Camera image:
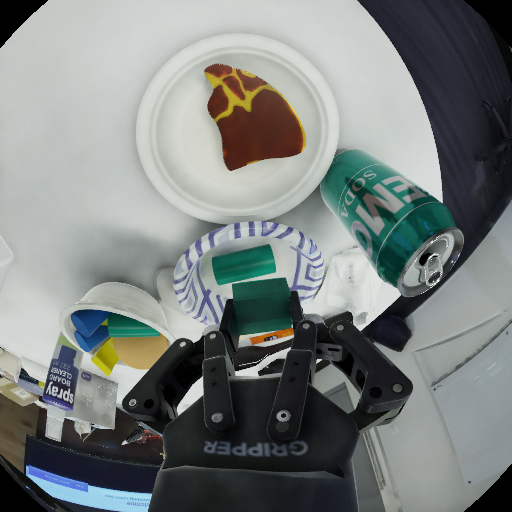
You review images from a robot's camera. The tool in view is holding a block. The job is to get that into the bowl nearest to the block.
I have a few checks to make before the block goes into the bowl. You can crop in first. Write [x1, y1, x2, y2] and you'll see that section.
[50, 90, 310, 350]
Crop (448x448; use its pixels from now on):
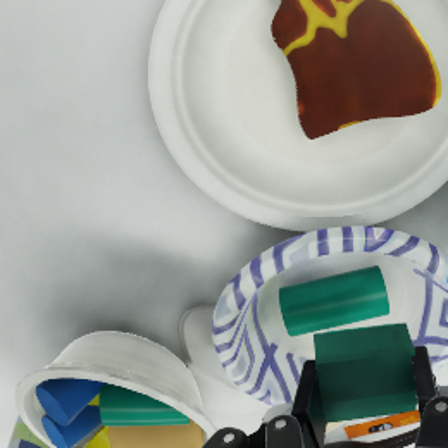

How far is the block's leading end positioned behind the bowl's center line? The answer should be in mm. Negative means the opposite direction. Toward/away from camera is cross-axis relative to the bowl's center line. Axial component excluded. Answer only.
-28

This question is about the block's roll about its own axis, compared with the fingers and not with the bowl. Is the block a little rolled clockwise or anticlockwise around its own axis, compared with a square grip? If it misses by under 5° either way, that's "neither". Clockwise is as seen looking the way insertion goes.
Clockwise

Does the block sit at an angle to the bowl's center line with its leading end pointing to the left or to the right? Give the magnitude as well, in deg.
1.0° right

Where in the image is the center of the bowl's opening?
(348, 343)

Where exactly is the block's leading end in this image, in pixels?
(357, 339)

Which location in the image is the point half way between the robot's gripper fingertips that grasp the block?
(367, 367)

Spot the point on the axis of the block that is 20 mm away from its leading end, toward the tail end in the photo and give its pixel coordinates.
(364, 372)

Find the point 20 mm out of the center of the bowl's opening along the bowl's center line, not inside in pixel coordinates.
(353, 371)

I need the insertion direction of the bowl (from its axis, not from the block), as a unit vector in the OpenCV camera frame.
[-0.15, -0.65, 0.75]

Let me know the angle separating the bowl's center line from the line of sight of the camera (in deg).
49.8

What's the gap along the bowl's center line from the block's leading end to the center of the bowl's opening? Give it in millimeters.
22 mm

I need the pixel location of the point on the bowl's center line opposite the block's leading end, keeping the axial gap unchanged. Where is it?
(354, 375)

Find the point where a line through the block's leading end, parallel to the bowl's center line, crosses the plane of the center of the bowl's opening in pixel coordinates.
(350, 307)
